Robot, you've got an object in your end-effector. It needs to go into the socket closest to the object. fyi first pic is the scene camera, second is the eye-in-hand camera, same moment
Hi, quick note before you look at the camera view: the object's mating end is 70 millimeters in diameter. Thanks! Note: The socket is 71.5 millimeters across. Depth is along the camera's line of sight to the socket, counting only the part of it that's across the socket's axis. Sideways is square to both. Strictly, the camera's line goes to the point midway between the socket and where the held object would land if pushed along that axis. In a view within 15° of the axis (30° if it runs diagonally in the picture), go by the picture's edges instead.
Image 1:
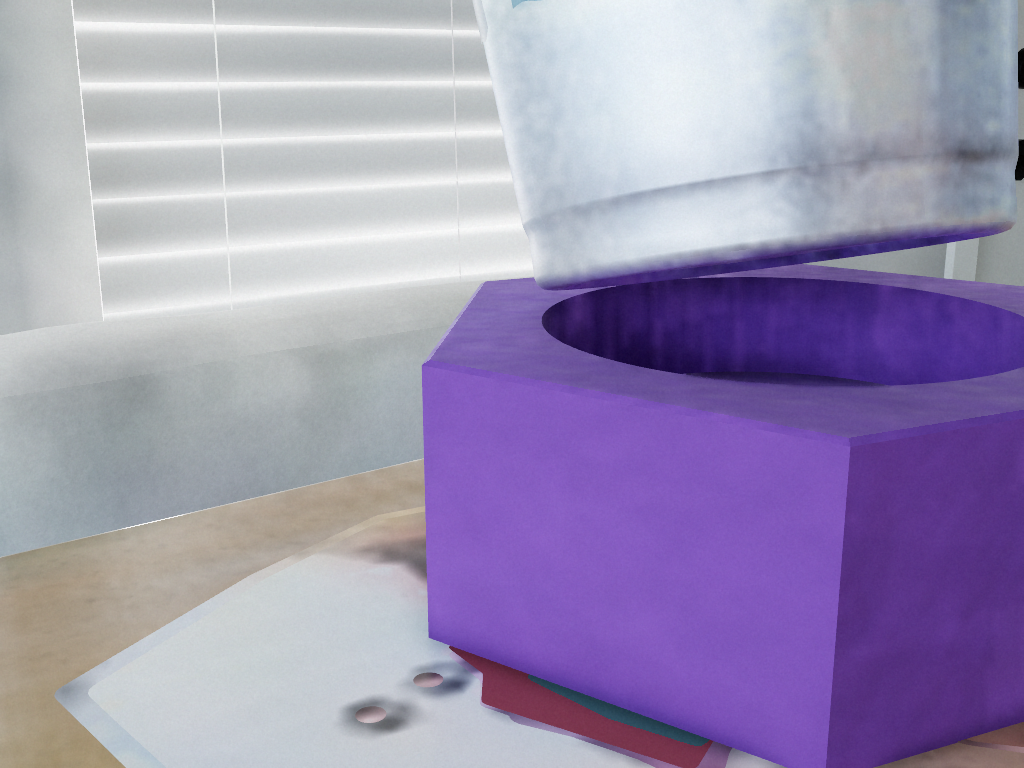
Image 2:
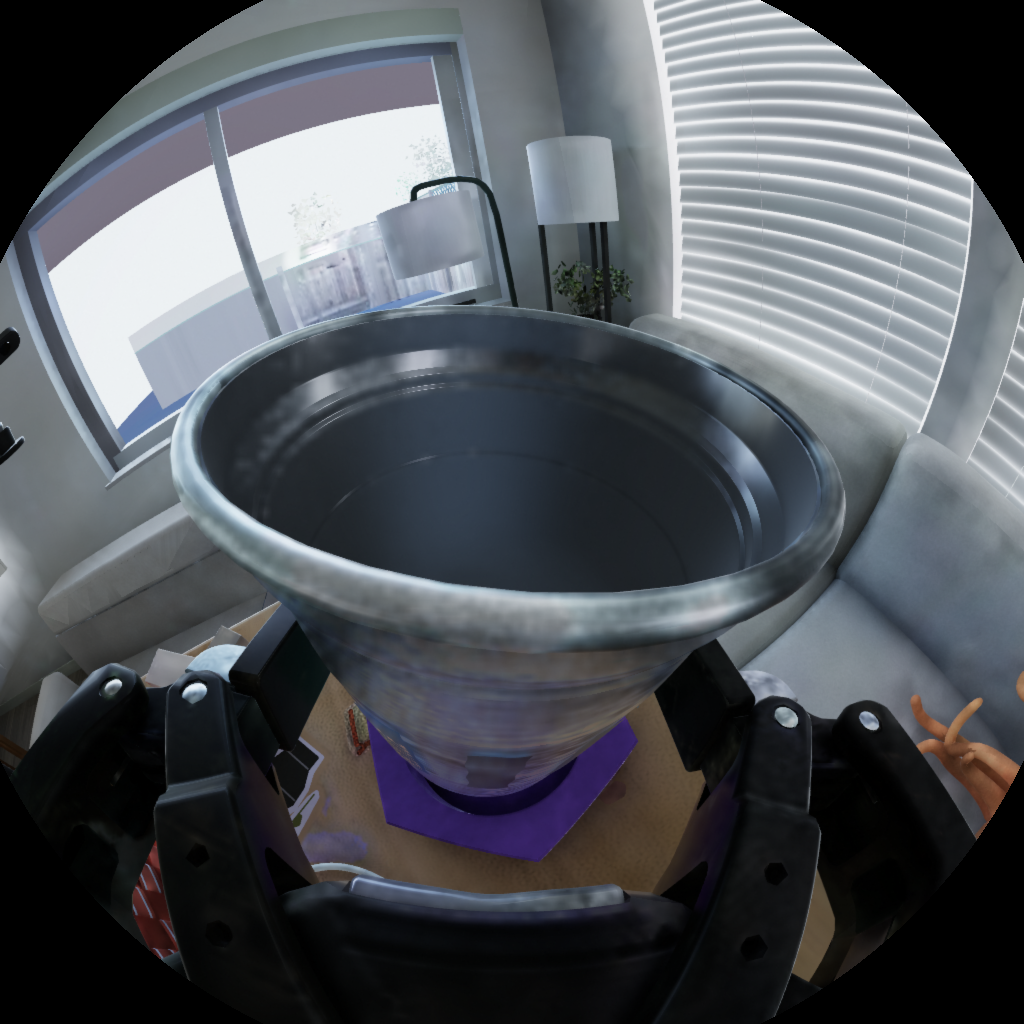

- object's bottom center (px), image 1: (767, 263)
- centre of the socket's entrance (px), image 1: (785, 320)
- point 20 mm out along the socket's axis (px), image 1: (794, 183)
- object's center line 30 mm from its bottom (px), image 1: (743, 54)
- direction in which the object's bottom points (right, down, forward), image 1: [0.12, 0.99, 0.05]
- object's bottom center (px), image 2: (483, 710)
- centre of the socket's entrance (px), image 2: (488, 725)
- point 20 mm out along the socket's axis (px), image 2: (476, 709)
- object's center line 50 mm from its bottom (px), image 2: (489, 637)
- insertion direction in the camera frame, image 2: [0.14, 0.72, 0.68]
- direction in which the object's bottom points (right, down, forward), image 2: [-0.09, 0.79, 0.61]
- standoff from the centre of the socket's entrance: 8.6 mm
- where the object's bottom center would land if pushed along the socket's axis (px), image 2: (487, 717)
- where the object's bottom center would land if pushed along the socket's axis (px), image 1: (763, 321)

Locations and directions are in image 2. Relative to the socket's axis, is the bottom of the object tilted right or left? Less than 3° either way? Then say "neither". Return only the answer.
left

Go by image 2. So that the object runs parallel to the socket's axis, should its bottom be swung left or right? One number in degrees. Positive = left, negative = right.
-14

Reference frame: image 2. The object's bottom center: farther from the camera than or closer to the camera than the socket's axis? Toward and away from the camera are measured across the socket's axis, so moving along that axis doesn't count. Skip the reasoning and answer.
farther

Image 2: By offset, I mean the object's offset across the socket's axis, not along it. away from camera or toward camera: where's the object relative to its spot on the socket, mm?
away from camera, 2.9 mm
